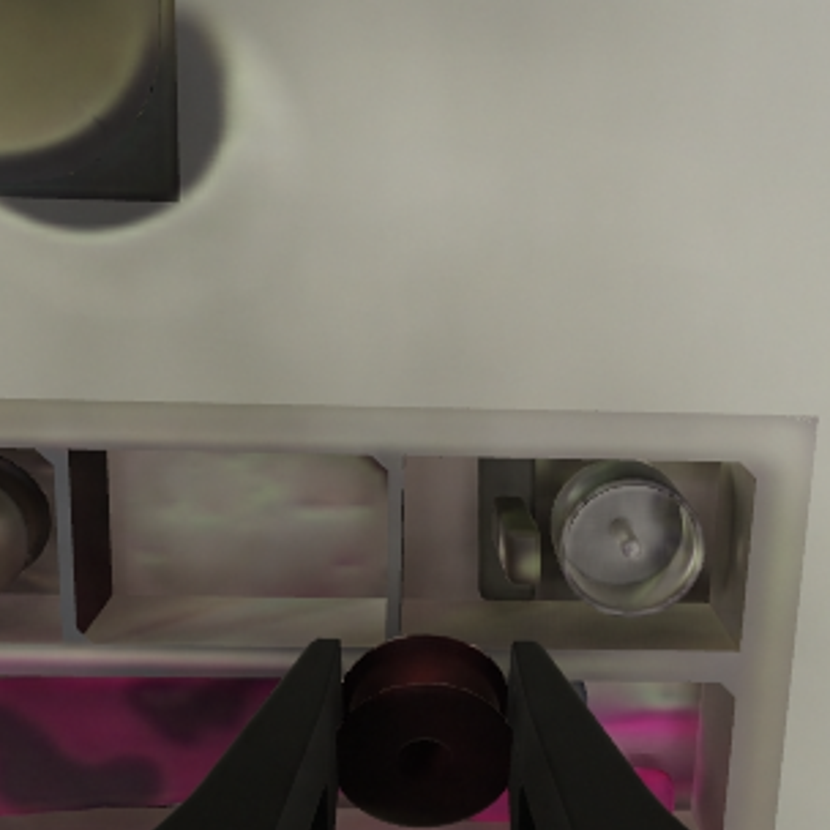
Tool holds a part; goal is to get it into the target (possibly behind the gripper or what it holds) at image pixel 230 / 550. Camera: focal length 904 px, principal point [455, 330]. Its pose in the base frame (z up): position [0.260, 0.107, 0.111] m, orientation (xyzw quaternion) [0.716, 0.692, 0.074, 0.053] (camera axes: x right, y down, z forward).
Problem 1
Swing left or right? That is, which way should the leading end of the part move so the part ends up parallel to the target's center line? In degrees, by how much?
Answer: 3° right

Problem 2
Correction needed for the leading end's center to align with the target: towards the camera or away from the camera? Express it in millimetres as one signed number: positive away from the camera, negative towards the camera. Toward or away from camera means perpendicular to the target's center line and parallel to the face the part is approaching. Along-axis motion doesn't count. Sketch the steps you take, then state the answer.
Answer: Leading end at [424, 703], target at [230, 550]
Gap along the axis ≈ 22.3 mm
Pushed straight in, it lands at [424, 612]
Its miss has a component of 20.4 px away from the camera
Scale that way ≈ 6.57 px/mm
Offset = 20.4 / 6.57 = 3.1 mm
So: -3.1

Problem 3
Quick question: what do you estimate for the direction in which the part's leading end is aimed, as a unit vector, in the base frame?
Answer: [-0.20, 0.01, -0.98]

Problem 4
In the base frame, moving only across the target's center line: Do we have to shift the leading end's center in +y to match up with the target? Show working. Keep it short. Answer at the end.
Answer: Move right ≈ -28.8 mm, along [0.27, 0.96, 0.00]
Move away from the camera ≈ -3.1 mm, along [0.96, -0.27, 0.00]
y: -28.8 × 0.96 + -3.1 × -0.27 = -26.8 mm
So: no

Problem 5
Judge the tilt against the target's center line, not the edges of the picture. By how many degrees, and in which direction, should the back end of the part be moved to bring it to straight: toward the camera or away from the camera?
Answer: 11°, toward the camera

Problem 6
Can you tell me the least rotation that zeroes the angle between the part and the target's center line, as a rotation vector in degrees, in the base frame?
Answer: [0, -11, 0]

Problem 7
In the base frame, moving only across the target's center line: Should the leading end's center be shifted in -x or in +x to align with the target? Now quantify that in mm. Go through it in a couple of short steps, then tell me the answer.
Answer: Move right ≈ -28.8 mm, along [0.27, 0.96, 0.00]
Move away from the camera ≈ -3.1 mm, along [0.96, -0.27, 0.00]
x: -28.8 × 0.27 + -3.1 × 0.96 = -10.8 mm
So: 10.8 mm -x

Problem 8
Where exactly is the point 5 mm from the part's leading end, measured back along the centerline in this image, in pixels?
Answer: [424, 735]

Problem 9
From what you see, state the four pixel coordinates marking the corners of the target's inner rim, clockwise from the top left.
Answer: [67, 448], [389, 454], [386, 648], [76, 644]

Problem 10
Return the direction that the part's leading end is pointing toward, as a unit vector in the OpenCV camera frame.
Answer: [-0.03, -0.37, 0.93]

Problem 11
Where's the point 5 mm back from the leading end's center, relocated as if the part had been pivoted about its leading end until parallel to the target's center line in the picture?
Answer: [424, 728]
